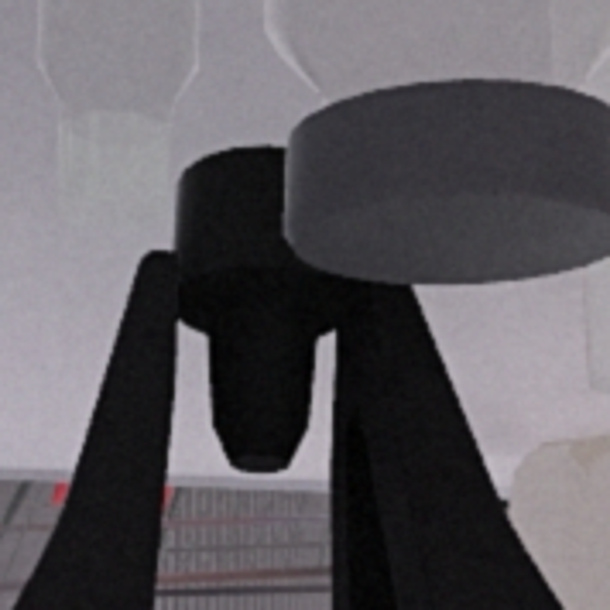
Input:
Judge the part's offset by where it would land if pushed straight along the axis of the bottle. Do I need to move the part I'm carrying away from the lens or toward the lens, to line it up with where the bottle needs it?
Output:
I need to move it away from the lens.
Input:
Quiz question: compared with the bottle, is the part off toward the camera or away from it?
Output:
Toward it
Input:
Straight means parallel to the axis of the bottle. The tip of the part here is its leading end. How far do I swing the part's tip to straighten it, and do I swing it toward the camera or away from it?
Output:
12°, toward the camera
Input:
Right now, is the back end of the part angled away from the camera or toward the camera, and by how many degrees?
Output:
Toward the camera, 12 degrees
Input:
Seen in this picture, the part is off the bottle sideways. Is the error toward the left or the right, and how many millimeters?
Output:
Toward the right, 16.7 mm
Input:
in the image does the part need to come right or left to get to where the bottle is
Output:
left
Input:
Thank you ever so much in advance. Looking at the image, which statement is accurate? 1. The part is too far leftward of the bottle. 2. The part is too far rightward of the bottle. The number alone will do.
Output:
2
